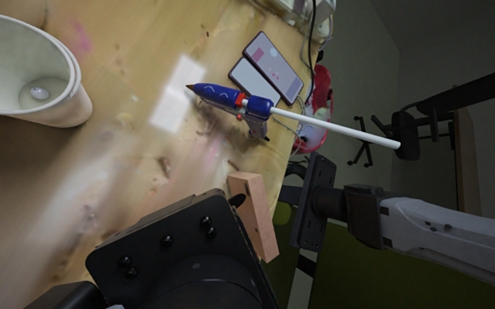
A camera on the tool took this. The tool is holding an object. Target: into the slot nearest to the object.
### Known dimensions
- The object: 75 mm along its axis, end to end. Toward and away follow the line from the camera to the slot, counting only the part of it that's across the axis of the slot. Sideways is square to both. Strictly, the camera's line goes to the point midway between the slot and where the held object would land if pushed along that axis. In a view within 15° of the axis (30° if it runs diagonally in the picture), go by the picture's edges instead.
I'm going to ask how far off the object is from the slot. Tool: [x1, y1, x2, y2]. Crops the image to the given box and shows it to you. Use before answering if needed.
[180, 160, 280, 260]
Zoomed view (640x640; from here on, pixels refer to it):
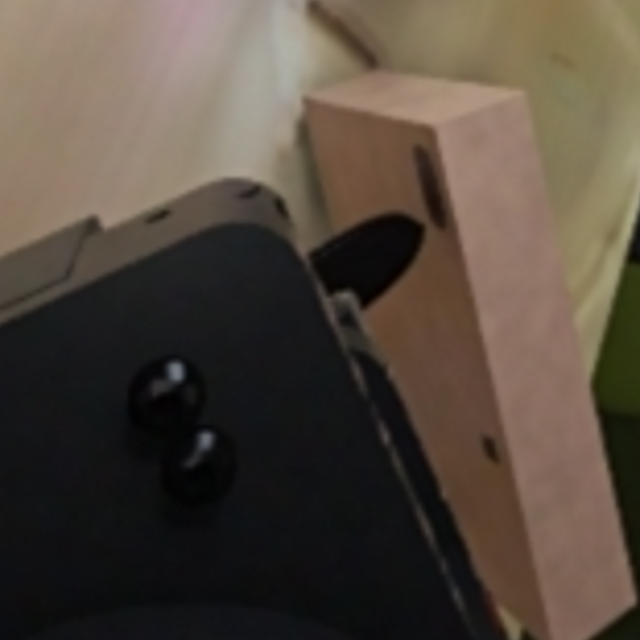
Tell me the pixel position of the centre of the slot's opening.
(429, 187)
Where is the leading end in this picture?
(418, 224)
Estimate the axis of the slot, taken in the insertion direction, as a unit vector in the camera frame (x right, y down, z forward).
[0.83, -0.24, 0.50]
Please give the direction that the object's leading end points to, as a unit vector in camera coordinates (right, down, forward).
[0.76, -0.37, 0.53]
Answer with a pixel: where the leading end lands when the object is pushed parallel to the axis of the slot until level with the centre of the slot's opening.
(445, 212)
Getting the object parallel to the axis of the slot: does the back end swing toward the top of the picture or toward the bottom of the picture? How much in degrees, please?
9° up
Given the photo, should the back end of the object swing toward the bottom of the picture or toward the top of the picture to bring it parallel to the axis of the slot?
Up
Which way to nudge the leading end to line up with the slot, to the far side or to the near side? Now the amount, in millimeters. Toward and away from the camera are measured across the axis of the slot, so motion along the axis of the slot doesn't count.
2.5 mm to the far side
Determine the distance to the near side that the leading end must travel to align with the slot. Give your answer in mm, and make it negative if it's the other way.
-2.5
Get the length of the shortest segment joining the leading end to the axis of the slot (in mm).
6.5
